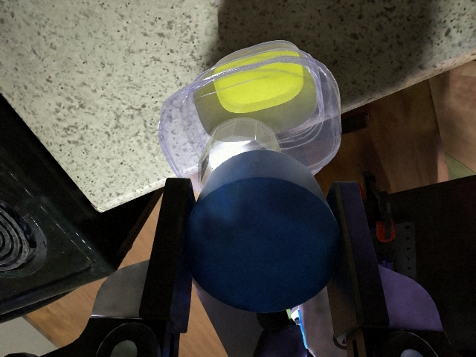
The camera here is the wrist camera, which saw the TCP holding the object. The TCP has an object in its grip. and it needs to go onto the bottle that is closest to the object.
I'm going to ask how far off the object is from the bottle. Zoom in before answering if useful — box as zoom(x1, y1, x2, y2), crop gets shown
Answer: zoom(110, 70, 370, 330)
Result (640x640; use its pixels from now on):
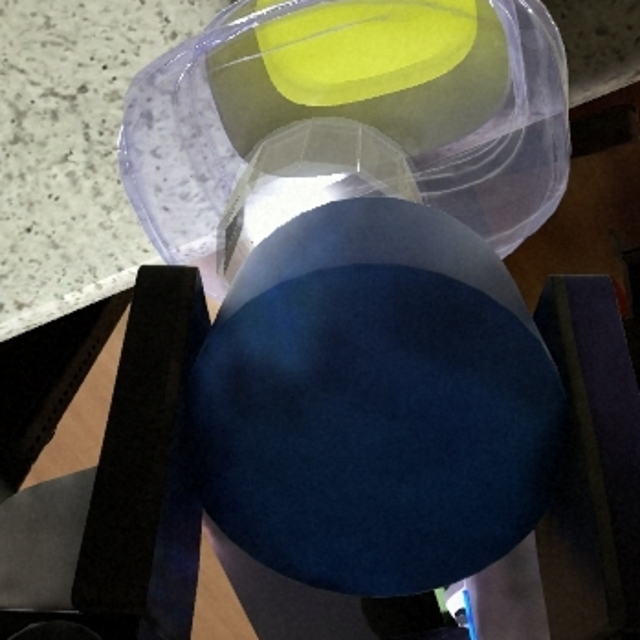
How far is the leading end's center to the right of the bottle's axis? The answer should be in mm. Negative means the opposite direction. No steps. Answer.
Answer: 8.5
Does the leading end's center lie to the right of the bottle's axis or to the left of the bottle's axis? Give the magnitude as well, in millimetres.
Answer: 8.5 mm right
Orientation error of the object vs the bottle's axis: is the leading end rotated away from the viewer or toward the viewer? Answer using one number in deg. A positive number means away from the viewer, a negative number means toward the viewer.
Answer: 6
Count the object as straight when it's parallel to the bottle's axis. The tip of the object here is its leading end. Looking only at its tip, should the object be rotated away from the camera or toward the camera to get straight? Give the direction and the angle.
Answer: Toward the camera, 6°
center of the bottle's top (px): (320, 262)
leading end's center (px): (371, 338)
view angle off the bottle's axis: 28°
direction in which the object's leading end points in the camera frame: [0.06, -0.36, 0.93]
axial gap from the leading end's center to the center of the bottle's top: 22.7 mm
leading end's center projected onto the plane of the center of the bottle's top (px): (371, 263)
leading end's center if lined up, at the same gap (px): (310, 336)
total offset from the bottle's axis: 8.5 mm
